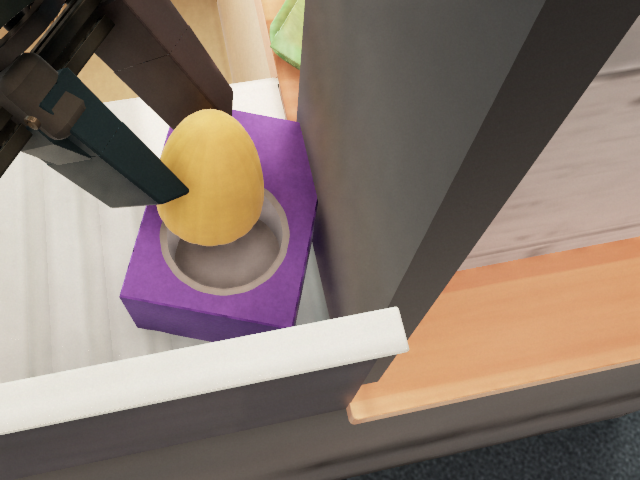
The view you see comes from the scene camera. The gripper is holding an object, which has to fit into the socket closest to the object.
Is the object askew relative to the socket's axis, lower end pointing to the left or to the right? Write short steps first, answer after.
Lower end at (210, 197)
30 mm back along its center line: (210, 148)
If it were straight, that would be at (202, 150)
The difference has a component of 8.6 px to the right
At about 3.75 px/mm, that's 8.6 / 3.75 = 2.3 mm
Its top leans asin(2.3 / 30) = 4° that way, so its lower end points to the left
So: left

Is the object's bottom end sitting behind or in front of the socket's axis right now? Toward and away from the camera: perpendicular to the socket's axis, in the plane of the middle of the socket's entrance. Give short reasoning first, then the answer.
Lower end at (210, 197), socket at (225, 233)
Gap along the axis ≈ 4.8 mm
Pushed straight in, it lands at (211, 204)
Its miss has a component of 31.2 px away from the viewer
Scale that way ≈ 2.97 px/mm
Offset = 31.2 / 2.97 = 10.5 mm
So: behind
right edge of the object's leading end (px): (262, 192)
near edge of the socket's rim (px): (233, 287)
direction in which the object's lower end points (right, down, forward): [-0.14, 0.39, 0.91]
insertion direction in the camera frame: [-0.07, 0.37, 0.93]
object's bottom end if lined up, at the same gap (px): (224, 227)
